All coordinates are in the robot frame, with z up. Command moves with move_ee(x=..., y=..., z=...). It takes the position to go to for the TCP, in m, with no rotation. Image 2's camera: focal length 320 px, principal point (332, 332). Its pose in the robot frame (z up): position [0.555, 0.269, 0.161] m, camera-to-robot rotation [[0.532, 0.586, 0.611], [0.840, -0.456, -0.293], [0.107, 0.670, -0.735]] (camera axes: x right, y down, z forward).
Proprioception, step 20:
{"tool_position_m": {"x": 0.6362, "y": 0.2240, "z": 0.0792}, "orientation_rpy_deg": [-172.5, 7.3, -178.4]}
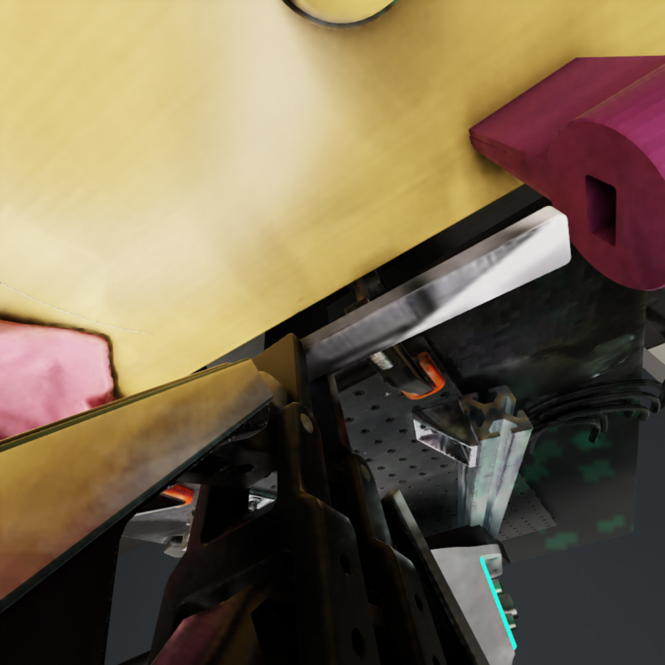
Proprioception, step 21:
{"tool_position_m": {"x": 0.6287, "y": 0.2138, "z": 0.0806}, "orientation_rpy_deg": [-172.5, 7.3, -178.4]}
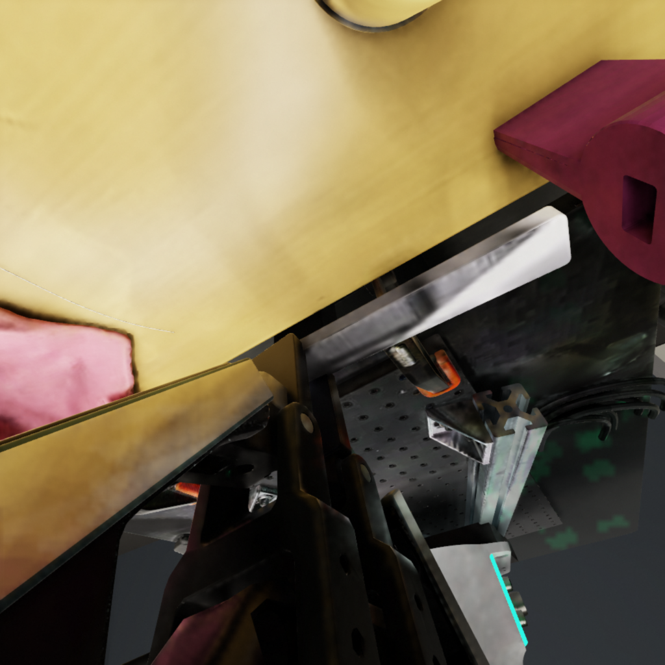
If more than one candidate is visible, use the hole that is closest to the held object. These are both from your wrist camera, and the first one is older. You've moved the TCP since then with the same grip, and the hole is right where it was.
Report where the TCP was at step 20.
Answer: {"x": 0.6362, "y": 0.2240, "z": 0.0792}
